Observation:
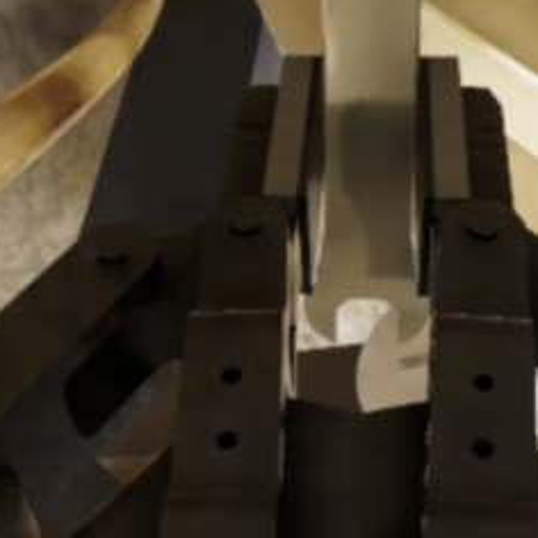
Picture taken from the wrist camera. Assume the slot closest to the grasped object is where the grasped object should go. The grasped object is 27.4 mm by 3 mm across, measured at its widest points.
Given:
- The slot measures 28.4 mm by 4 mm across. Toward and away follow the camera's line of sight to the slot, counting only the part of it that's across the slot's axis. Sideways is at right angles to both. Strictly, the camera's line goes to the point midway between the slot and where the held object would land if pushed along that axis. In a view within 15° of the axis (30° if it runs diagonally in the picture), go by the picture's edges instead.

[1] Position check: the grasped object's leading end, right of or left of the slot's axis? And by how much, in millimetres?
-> 13.2 mm left
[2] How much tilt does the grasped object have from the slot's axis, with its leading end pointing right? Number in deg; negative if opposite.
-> -25
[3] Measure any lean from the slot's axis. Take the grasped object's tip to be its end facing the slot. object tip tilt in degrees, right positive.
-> -25
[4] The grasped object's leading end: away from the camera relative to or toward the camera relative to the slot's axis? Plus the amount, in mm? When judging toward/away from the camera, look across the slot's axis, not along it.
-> 13.8 mm toward
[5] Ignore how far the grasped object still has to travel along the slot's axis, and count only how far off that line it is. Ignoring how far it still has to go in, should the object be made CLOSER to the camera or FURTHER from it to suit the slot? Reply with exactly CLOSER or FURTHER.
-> FURTHER
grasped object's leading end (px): (367, 340)
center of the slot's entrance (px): (448, 353)
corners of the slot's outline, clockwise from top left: (398, 359), (500, 333), (500, 346), (397, 371)
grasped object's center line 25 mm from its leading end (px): (367, 262)
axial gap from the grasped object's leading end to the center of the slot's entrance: 36.3 mm
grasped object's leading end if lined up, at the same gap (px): (385, 270)
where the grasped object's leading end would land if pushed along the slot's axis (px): (433, 418)
